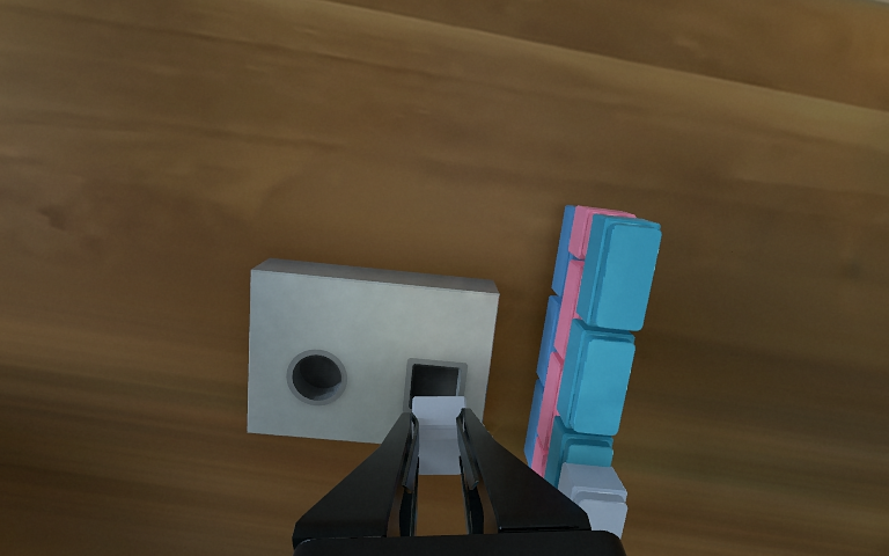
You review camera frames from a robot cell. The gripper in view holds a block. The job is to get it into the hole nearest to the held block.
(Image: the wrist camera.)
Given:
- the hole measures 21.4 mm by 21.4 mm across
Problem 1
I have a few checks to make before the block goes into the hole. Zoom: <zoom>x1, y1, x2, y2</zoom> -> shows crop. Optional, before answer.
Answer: <zoom>360, 350, 510, 500</zoom>
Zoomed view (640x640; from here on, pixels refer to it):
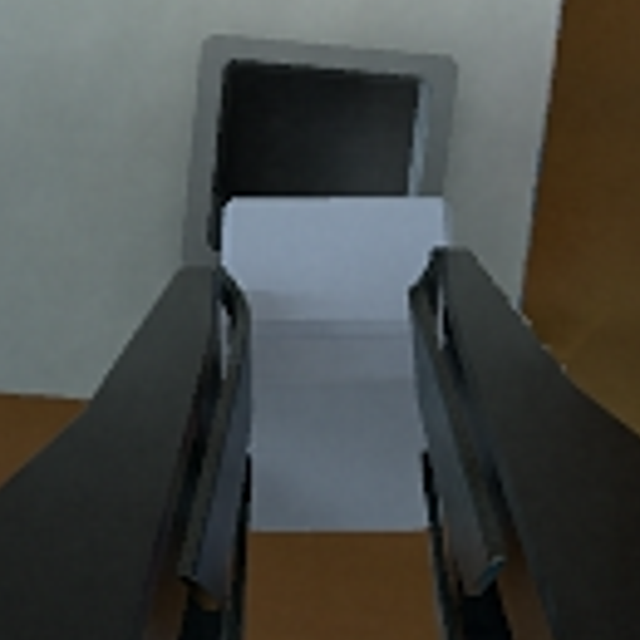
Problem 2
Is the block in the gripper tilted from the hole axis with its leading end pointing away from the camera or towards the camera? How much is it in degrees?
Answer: 15° towards
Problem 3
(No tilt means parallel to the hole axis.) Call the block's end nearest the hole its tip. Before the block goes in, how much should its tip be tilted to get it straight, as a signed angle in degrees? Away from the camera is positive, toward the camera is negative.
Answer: +15°
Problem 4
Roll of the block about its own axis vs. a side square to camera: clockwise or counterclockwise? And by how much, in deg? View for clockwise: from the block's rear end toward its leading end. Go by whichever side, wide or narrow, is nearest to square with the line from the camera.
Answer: 2° clockwise
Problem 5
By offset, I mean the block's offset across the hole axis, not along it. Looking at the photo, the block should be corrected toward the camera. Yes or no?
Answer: No
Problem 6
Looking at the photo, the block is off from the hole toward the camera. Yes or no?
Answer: Yes
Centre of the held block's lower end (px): [336, 282]
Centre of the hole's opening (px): [318, 164]
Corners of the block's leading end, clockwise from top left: [224, 197], [450, 195], [442, 364], [227, 365]
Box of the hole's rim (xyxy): [205, 58, 432, 268]
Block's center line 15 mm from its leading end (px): [339, 406]
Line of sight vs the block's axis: 43°
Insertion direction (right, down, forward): [-0.02, -0.23, 0.97]
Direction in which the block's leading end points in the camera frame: [-0.03, -0.46, 0.89]
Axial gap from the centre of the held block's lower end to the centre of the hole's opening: 28.4 mm
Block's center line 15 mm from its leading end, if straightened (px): [337, 369]
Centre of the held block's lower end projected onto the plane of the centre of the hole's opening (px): [333, 149]
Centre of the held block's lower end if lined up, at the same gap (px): [318, 299]
